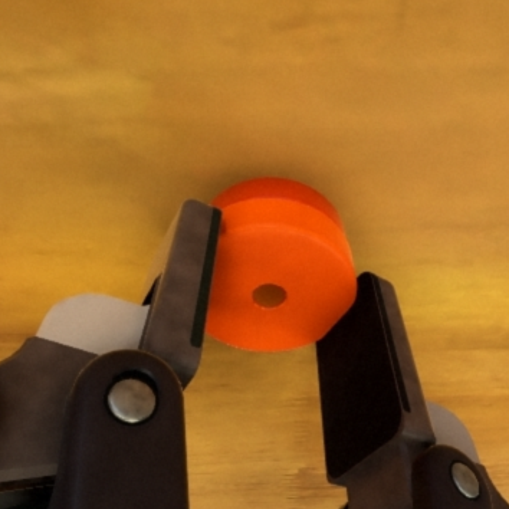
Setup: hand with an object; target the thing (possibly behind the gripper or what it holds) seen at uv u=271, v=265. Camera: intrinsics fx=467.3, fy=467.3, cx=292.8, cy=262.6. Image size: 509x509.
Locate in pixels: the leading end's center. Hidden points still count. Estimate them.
[269, 266]
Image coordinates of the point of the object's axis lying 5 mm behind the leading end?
[269, 281]
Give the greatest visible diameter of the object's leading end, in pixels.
166 px
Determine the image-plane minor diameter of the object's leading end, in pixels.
125 px
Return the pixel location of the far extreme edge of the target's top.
[270, 322]
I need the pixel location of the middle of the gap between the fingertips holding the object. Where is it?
[273, 270]
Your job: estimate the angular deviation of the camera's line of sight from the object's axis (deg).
41°
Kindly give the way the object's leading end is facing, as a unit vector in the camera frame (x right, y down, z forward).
[-0.03, -0.65, 0.76]
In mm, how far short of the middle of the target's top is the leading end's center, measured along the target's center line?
4 mm
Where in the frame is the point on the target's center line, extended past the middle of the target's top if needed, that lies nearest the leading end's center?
[271, 277]
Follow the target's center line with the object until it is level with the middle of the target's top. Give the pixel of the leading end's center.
[269, 254]
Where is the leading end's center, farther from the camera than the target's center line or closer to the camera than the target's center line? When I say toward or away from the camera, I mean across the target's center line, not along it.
closer
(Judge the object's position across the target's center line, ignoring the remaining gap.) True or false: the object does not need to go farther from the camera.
False
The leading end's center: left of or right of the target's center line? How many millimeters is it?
0 mm
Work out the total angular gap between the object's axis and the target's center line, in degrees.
3°
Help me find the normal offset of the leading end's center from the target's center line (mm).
3 mm
